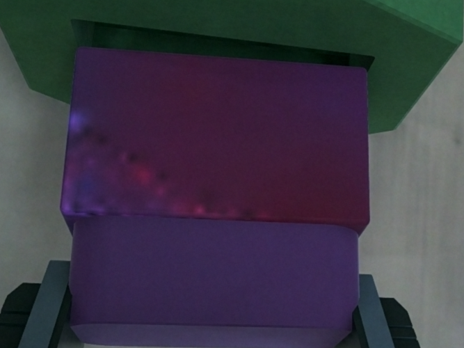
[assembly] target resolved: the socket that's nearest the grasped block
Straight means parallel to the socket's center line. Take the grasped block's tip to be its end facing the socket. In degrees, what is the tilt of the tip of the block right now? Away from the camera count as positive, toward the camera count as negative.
+5°
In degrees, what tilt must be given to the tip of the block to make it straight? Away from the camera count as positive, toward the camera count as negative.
-5°
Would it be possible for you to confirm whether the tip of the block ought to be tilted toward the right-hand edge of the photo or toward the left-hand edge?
It ought to be tilted toward the right-hand edge.
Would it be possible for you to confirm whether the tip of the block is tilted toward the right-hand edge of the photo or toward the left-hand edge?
It is tilted toward the left-hand edge.
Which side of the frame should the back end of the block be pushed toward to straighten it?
Left
